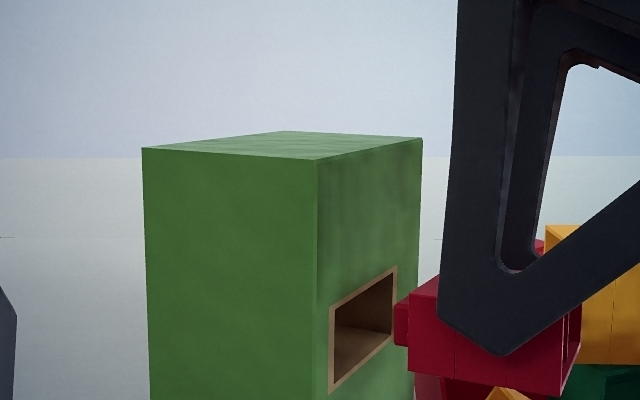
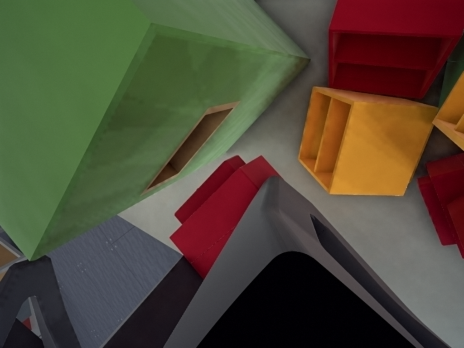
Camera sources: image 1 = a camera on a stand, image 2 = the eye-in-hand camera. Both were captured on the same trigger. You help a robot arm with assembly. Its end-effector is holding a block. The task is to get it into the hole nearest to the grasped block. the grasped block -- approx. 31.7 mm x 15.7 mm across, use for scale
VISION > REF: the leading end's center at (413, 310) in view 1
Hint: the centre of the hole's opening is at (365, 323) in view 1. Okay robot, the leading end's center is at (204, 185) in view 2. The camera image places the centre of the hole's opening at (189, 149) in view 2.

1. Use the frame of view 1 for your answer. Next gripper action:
Tilt the block's tail end 2° toward the bottom of the picture, pivoting on its leading end. Roll it 3° anticlockwise, as seen from its tail end. Shift the block 4.8 mm toward the bottom of the picture and 2.4 mm further from the camera. Then push it straight in.

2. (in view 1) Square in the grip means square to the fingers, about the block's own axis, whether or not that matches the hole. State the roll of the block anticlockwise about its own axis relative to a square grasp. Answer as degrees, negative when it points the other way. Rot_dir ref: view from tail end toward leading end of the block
7

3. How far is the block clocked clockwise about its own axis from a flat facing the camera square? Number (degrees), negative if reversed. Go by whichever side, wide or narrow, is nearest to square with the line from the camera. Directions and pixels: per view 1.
-16

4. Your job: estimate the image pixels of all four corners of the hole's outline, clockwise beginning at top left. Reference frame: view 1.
(334, 309), (393, 271), (391, 335), (333, 384)

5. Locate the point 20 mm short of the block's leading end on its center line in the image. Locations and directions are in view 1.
(505, 322)

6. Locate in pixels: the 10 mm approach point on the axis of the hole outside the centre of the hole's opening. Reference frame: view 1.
(407, 331)

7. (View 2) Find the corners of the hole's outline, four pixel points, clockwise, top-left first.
(205, 114), (233, 107), (178, 173), (146, 190)

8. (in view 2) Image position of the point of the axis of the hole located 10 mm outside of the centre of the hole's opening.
(211, 174)

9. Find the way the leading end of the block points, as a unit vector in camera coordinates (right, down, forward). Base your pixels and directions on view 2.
[-0.66, -0.74, 0.10]

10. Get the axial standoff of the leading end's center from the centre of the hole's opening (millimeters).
11.4

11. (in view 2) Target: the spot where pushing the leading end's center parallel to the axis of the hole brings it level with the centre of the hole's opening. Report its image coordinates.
(177, 155)

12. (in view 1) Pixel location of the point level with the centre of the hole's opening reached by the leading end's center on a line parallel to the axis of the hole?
(365, 301)

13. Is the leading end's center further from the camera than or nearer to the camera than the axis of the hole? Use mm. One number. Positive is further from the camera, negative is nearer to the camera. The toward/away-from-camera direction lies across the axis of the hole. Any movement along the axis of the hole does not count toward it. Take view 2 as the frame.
-4.0

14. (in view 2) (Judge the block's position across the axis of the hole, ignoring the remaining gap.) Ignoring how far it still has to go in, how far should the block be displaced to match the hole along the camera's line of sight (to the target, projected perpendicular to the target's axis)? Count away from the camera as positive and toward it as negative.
+4.0 mm
